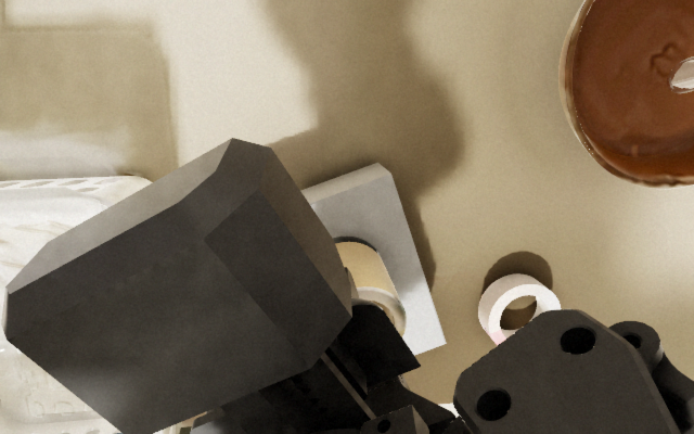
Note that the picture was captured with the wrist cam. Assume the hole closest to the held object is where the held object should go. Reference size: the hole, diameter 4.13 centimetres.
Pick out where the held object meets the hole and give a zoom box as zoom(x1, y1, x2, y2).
zoom(270, 200, 420, 350)
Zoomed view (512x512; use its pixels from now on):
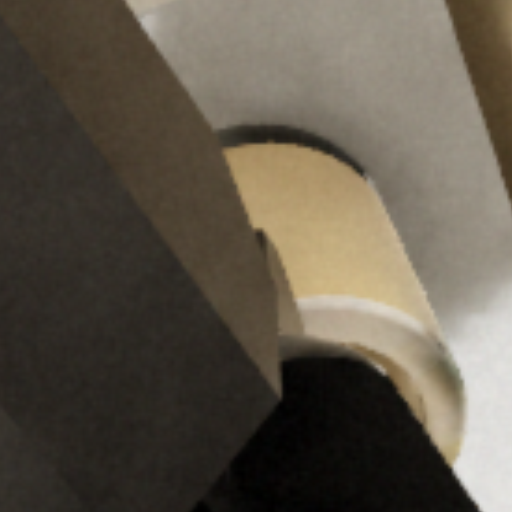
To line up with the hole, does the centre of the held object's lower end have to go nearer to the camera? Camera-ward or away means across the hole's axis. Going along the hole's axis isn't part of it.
no
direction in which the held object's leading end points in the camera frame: [-0.17, -0.42, 0.89]
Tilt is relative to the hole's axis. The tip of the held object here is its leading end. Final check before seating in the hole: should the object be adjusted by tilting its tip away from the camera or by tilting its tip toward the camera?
It should be adjusted by tilting its tip 11° away from the camera.
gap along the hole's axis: 11.1 mm
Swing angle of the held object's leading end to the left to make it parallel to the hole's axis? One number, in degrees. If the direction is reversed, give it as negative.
-1
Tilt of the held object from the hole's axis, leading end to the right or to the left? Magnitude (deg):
left, 1°
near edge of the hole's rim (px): x=220, y=129
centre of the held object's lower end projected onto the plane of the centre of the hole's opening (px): x=250, y=237
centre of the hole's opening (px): x=256, y=253
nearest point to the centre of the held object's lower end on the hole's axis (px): x=264, y=281
